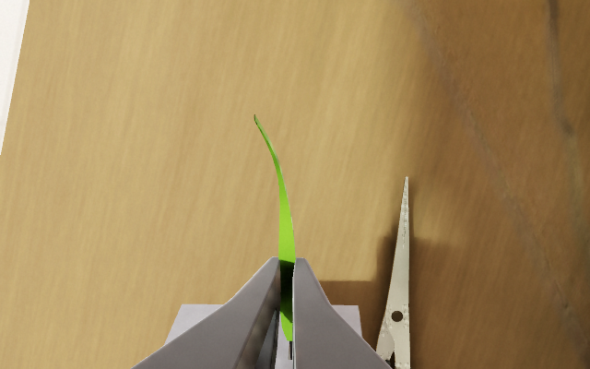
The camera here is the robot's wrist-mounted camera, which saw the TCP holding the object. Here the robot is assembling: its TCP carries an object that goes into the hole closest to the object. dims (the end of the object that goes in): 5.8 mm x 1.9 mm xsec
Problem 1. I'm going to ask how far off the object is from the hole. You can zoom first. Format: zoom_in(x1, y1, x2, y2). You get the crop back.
zoom_in(210, 219, 360, 369)
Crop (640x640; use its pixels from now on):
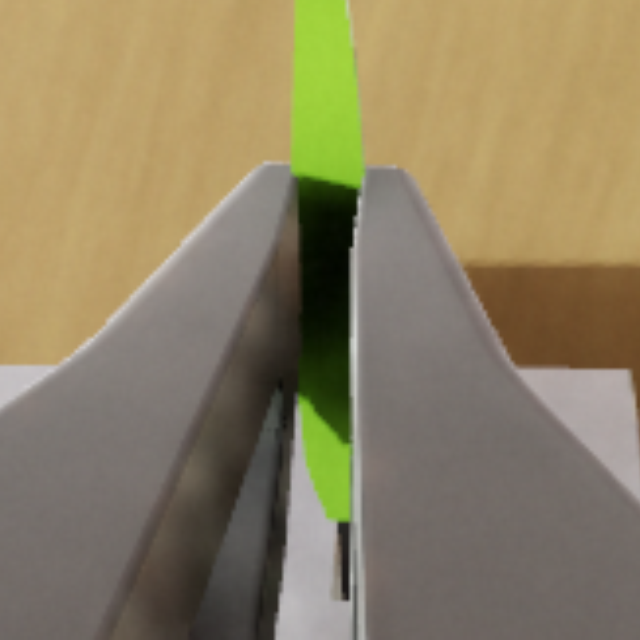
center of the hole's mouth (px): (406, 559)
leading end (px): (341, 509)
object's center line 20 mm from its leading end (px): (330, 341)
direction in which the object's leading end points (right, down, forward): [0.03, 0.83, 0.55]
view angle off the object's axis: 34°
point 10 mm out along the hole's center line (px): (402, 468)
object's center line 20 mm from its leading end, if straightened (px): (328, 316)
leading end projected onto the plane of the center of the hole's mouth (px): (343, 542)
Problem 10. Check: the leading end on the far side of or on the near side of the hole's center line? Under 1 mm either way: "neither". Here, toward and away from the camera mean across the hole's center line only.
far side
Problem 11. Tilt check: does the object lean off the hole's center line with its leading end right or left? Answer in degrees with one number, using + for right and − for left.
0
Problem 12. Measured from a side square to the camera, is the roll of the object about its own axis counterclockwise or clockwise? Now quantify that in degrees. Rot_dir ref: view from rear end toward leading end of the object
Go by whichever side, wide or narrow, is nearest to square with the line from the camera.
4° clockwise
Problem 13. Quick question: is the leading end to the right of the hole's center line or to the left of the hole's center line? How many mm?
5 mm left
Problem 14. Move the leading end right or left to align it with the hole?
right
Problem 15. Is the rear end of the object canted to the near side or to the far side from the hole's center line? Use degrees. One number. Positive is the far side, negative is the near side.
-7
